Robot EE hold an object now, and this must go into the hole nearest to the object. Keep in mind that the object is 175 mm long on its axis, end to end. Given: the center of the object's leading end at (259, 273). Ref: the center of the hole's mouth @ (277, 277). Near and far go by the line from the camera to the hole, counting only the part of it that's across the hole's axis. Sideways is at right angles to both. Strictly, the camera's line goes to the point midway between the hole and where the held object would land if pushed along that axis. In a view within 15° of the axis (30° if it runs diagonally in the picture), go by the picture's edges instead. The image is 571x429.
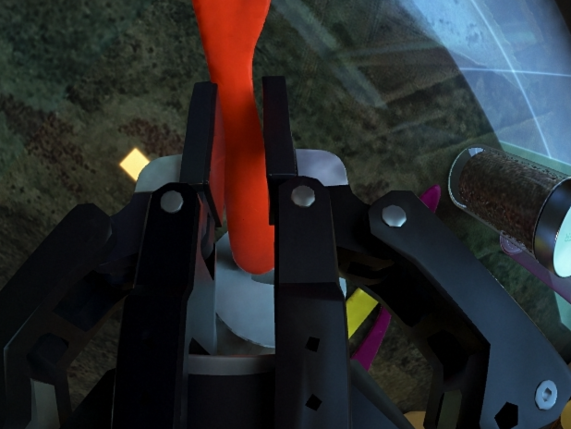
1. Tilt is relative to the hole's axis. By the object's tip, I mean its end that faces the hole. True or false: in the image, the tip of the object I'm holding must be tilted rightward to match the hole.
False
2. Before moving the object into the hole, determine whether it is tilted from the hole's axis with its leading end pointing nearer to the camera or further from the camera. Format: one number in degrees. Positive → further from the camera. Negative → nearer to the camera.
-5
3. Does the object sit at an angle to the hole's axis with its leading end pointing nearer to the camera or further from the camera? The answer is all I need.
nearer
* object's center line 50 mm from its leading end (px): (247, 180)
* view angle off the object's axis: 38°
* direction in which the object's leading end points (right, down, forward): [0.15, 0.80, 0.58]
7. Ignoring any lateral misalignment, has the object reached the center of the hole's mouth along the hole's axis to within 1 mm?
yes
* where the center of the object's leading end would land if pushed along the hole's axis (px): (259, 273)
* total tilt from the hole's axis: 18°
